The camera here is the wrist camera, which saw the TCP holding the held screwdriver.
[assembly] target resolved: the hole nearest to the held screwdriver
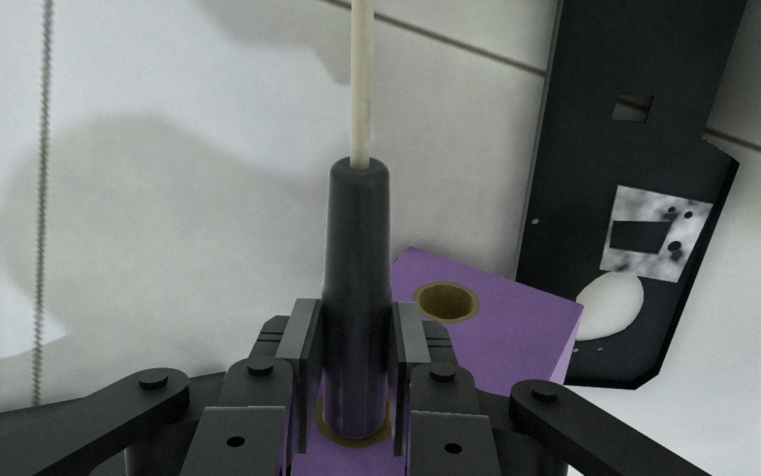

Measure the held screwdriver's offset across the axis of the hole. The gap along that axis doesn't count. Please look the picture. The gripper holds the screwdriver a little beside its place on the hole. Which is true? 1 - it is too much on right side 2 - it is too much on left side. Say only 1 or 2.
2
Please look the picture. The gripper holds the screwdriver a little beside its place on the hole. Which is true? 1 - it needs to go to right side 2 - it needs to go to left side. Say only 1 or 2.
1
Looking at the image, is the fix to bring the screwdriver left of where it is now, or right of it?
The fix is to bring it right.
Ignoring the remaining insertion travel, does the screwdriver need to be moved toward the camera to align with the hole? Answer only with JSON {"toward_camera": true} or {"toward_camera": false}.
{"toward_camera": false}
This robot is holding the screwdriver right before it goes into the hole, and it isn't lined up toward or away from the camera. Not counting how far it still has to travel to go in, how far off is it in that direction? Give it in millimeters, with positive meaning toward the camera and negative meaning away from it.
+3 mm
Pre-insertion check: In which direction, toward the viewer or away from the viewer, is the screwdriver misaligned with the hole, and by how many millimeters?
Toward the viewer, 3 mm
